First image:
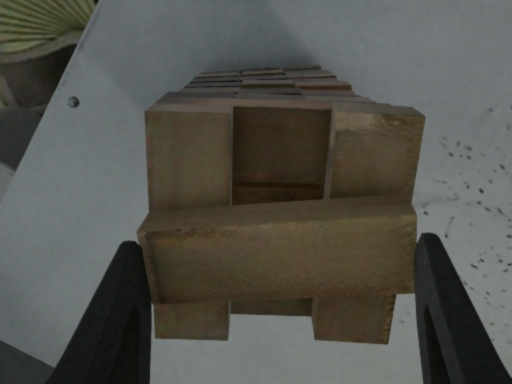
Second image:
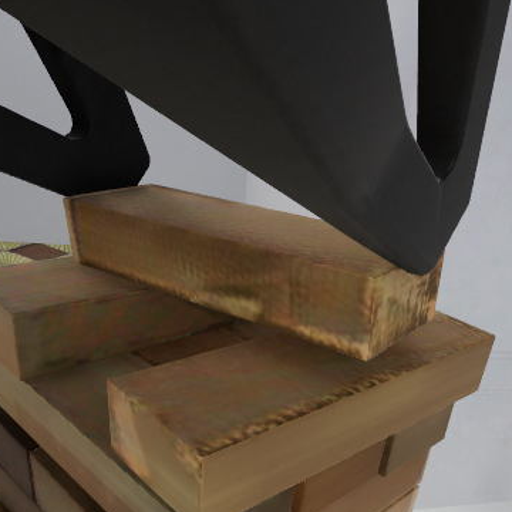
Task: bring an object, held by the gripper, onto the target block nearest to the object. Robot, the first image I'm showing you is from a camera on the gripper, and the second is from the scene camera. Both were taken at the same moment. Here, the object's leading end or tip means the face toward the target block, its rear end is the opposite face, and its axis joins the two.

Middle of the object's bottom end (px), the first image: (278, 239)
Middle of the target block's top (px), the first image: (275, 221)
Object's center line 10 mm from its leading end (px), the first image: (276, 257)
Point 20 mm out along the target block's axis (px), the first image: (278, 251)
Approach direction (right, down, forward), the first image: [0.01, -0.34, 0.94]
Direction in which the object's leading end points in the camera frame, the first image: [0.09, -0.38, 0.92]
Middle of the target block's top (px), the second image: (226, 364)
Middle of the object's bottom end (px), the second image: (238, 288)
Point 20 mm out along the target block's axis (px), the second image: (233, 266)
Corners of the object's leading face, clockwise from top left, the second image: (72, 262), (156, 241), (434, 319), (367, 362)
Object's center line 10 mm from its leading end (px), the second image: (237, 233)
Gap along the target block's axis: 16 mm
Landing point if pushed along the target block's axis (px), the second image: (232, 362)
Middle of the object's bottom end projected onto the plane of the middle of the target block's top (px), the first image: (276, 217)
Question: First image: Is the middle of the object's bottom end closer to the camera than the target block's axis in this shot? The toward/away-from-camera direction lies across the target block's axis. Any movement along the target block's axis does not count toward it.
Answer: Yes
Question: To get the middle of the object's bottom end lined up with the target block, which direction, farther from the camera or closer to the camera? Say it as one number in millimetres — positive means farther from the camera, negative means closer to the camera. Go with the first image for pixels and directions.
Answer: 2
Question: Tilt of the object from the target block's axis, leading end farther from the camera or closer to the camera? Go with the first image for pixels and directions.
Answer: Closer
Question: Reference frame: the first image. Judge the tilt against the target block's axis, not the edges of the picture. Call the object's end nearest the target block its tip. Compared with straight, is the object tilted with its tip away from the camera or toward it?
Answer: It's tilted with its tip toward the camera.
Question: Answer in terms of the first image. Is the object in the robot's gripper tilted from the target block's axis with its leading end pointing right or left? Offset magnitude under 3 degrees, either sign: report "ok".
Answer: Right
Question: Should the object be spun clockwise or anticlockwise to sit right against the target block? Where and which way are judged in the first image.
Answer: clockwise
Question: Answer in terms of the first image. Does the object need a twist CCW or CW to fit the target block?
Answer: It needs an 8° twist CW.
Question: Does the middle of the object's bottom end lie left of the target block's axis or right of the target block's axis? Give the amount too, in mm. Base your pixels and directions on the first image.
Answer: 0 mm
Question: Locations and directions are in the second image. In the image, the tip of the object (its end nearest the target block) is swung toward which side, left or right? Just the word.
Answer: right
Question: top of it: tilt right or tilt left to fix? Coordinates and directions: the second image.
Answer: right
